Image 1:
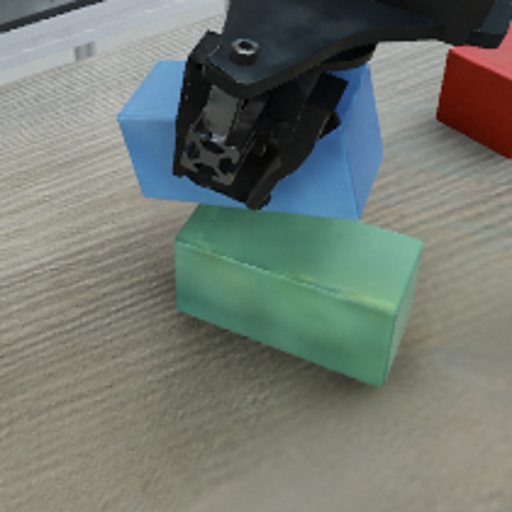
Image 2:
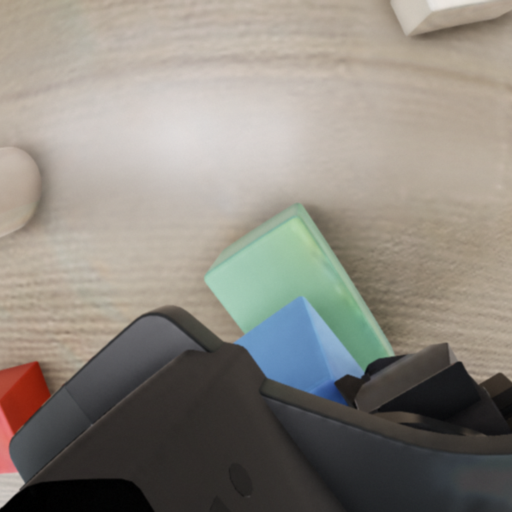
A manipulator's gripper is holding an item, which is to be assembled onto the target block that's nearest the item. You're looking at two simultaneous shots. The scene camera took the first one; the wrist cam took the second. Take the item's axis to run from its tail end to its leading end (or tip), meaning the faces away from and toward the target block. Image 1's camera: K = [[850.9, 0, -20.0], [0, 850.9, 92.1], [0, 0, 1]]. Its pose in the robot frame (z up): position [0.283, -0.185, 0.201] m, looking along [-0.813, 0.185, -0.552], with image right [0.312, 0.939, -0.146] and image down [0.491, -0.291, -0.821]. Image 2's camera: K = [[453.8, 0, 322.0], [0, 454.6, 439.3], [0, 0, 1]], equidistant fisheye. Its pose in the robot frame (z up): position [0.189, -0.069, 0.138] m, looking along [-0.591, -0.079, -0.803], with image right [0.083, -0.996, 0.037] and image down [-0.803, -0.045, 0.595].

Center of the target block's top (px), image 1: [295, 238]
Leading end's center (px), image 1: [259, 177]
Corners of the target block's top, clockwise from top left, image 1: [214, 176], [426, 238], [396, 316], [172, 238]
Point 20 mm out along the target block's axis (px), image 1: [299, 182]
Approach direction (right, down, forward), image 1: [0.15, 0.82, 0.55]
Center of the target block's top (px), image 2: [311, 336]
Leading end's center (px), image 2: [323, 406]
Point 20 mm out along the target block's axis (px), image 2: [313, 373]
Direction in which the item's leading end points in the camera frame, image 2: [-0.20, -0.70, 0.69]
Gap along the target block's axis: 14 mm
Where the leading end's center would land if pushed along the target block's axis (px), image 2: [321, 378]
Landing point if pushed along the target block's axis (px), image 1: [257, 215]

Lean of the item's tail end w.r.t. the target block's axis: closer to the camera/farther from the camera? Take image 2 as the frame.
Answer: Farther

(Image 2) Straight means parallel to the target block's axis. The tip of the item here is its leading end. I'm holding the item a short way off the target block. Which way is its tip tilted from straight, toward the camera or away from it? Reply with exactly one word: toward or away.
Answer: toward

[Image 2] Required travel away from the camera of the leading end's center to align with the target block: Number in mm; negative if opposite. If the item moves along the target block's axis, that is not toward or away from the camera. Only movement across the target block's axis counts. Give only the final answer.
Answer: -13

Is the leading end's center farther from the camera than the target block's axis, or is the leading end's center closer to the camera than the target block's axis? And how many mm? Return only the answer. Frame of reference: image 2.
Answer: Farther, 13 mm

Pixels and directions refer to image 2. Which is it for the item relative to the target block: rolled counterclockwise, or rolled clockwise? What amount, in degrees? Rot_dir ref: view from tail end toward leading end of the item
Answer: Counterclockwise, 1.2°

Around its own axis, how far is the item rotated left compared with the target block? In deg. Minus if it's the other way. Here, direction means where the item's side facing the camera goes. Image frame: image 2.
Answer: 1.2

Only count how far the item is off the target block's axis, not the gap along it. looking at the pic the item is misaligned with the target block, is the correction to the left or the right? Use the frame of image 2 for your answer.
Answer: to the left

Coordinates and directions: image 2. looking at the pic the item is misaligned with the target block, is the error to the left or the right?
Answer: to the right

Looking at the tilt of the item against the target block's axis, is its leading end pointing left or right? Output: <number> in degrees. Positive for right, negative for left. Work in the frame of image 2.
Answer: -8.9

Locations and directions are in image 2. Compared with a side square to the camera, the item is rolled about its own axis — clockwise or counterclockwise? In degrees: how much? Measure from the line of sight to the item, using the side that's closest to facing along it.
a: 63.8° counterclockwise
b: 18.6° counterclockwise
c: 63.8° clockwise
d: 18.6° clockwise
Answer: b

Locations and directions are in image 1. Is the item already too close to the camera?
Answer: No

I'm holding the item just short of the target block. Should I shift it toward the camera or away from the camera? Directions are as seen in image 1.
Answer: I should shift it toward the camera.
